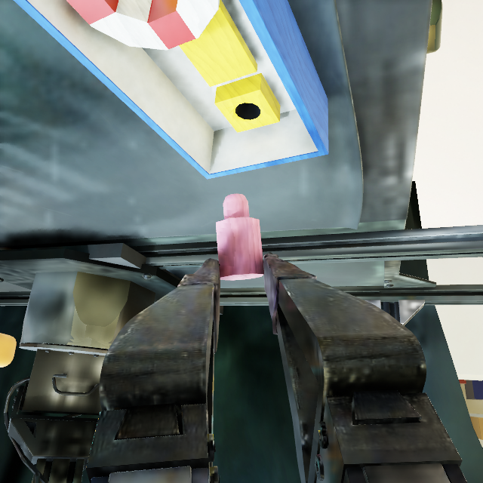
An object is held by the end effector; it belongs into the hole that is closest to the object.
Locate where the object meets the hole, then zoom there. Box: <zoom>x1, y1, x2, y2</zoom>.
<zoom>110, 80, 370, 340</zoom>
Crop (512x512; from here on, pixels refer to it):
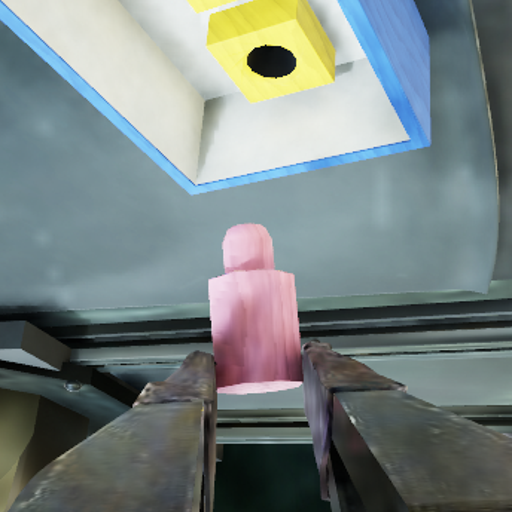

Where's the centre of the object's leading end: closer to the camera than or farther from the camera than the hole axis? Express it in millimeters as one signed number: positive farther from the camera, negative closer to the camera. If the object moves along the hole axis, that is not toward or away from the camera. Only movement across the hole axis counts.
+0.5

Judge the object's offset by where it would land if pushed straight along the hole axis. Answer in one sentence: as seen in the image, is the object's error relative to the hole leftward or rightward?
Its error is leftward.

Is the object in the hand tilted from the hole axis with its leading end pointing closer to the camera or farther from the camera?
closer

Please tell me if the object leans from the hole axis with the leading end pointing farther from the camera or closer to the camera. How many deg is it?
9° closer

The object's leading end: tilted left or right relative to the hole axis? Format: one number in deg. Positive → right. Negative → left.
-9

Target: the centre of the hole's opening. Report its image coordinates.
[271, 65]

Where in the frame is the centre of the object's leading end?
[246, 229]

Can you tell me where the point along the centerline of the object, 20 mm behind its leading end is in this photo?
[254, 323]

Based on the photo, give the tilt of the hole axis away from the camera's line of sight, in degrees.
51

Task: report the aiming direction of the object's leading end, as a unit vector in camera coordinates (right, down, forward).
[-0.08, -0.98, 0.21]

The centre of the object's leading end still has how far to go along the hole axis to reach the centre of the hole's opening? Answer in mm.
41.6 mm

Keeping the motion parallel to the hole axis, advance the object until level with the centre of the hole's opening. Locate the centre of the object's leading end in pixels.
[259, 65]

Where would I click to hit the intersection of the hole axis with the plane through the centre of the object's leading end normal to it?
[259, 229]

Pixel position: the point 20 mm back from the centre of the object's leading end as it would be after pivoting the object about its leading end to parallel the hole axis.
[238, 319]

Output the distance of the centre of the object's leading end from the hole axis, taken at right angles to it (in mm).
2.7
